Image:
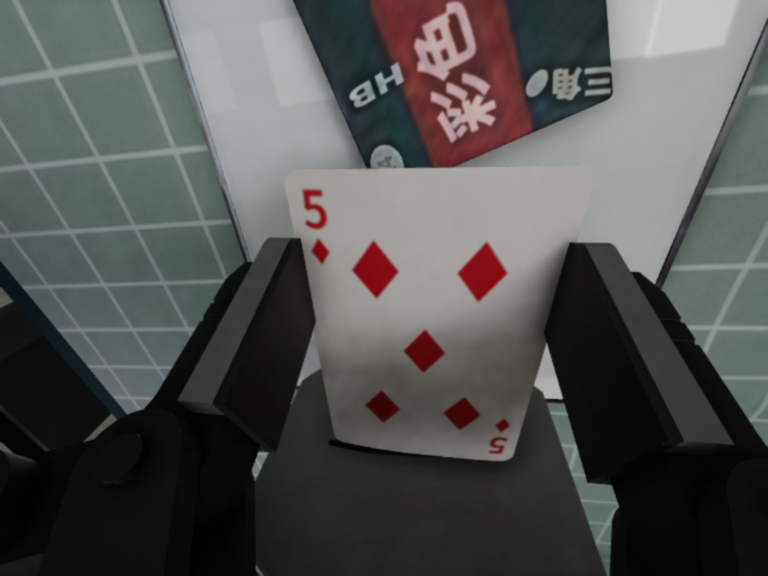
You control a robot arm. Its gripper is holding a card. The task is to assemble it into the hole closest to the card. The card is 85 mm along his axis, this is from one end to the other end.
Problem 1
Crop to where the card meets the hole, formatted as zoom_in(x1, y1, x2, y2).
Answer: zoom_in(150, 110, 590, 550)
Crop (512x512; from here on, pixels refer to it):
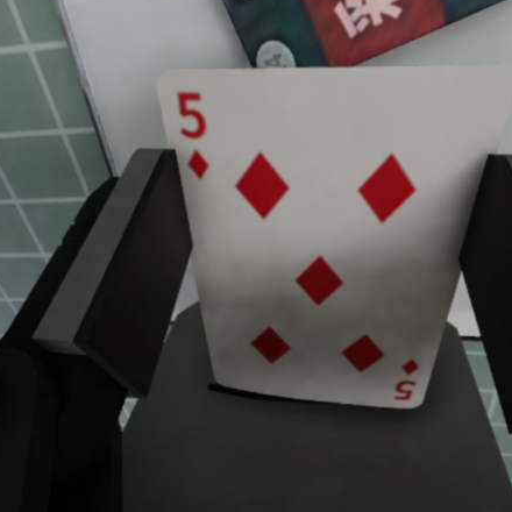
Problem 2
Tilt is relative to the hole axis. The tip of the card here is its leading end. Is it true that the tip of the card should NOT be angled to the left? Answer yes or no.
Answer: yes
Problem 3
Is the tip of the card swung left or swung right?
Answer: It's swung left.
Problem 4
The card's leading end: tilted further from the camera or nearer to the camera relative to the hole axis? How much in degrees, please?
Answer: 0°
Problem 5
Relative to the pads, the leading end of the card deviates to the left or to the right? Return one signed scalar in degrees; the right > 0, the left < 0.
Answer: 0
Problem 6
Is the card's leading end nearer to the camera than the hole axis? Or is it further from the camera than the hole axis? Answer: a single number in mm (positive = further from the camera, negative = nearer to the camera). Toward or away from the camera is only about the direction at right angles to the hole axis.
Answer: -5.2
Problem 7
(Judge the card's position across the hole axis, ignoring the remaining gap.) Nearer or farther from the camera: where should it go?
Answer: farther
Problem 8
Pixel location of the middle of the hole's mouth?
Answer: (302, 396)
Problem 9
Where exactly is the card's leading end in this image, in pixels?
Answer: (313, 398)
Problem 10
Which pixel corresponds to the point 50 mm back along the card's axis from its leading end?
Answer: (320, 252)
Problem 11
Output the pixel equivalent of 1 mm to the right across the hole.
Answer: 3.4
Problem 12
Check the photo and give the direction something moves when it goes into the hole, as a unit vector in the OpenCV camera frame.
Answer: [0.09, 0.85, 0.52]
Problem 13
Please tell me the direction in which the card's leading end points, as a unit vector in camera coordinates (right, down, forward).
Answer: [0.03, 0.85, 0.52]
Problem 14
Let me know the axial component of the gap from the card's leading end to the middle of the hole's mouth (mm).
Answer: 7.4 mm
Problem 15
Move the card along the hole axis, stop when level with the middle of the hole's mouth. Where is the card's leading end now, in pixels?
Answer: (314, 413)
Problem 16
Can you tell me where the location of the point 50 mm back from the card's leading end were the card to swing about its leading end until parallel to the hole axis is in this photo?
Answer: (306, 252)
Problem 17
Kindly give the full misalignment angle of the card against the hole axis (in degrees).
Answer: 3°
